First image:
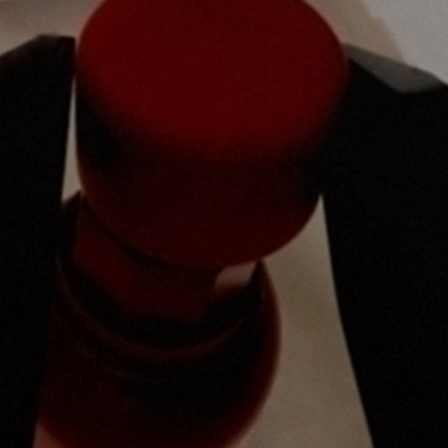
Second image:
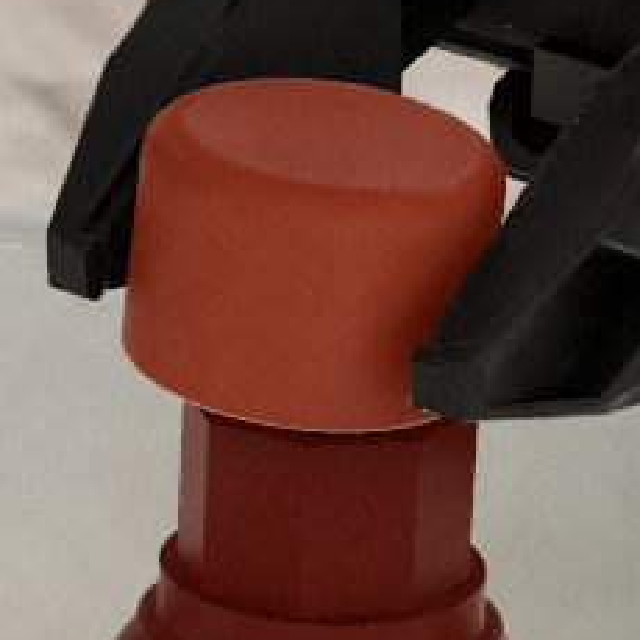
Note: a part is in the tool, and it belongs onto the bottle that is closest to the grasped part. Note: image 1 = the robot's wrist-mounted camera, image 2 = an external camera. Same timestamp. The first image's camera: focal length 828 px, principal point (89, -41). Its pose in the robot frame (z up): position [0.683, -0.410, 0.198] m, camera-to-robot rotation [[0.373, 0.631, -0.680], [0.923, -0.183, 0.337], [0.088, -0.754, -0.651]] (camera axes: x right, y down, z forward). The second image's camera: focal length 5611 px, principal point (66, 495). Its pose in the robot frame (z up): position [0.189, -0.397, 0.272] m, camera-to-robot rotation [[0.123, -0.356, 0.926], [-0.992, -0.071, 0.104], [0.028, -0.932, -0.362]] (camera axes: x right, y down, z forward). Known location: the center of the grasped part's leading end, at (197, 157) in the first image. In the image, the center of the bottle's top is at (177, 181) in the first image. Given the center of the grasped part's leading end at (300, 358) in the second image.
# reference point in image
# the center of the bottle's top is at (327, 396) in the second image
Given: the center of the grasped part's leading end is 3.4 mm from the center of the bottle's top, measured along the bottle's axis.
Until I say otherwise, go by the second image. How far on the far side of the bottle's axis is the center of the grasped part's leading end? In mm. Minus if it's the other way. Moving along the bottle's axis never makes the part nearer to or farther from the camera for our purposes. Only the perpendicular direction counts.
-0.3
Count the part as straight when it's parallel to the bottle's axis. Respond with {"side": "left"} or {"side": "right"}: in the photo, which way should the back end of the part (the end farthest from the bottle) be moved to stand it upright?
{"side": "left"}
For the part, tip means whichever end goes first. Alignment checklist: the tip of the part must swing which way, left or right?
right
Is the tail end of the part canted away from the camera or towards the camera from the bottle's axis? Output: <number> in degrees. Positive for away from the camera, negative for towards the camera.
-3
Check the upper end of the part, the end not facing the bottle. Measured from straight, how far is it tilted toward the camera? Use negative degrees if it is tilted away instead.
3°
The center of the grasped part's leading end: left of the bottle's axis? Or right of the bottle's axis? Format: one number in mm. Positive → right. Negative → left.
-2.5
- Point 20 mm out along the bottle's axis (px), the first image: (205, 77)
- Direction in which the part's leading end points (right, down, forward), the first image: [0.00, 0.77, 0.64]
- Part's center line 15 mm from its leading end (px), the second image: (320, 193)
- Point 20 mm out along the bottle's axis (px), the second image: (338, 170)
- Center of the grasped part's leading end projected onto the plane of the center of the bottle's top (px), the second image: (298, 396)
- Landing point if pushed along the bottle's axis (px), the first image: (192, 173)
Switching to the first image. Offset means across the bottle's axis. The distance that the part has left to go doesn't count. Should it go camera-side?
Yes.
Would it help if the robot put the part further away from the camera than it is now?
No
